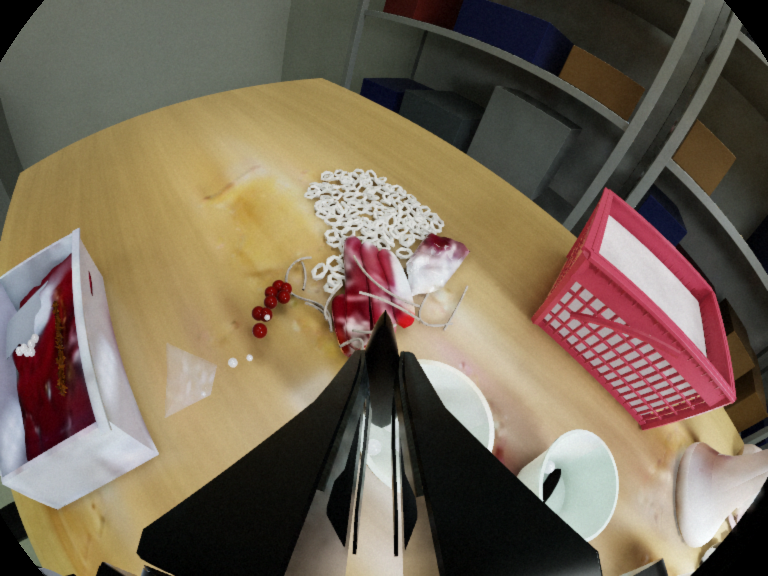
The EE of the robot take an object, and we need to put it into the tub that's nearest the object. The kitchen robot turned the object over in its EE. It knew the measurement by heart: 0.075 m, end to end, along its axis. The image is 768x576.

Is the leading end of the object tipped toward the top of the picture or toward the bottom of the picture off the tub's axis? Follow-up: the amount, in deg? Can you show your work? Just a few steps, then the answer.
Leading end at [381, 422]
50 mm back along its center line: [381, 367]
If it were straight, that would be at [415, 387]
The difference has a component of 20.2 px toward the top of the picture
At about 2.82 px/mm, that's 20.2 / 2.82 = 7.2 mm
Its rear end leans asin(7.2 / 50) = 8° that way, so its leading end points toward the bottom of the picture
Final answer: 8° down

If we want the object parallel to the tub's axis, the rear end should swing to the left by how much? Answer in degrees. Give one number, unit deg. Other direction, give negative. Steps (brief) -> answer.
Leading end at [381, 422]
50 mm back along its center line: [381, 367]
If it were straight, that would be at [415, 387]
The difference has a component of 32.9 px to the left
At about 2.97 px/mm, that's 32.9 / 2.97 = 11.1 mm
Its rear end leans asin(11.1 / 50) = 13° that way, so its leading end points to the right
Final answer: -13

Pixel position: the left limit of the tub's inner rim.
[361, 423]

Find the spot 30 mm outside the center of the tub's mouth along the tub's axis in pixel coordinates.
[456, 409]

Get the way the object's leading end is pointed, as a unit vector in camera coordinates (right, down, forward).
[-0.01, 0.73, 0.69]

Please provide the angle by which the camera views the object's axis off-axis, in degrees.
22

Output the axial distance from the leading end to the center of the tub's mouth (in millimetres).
2.8

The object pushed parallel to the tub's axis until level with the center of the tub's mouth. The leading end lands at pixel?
[380, 423]
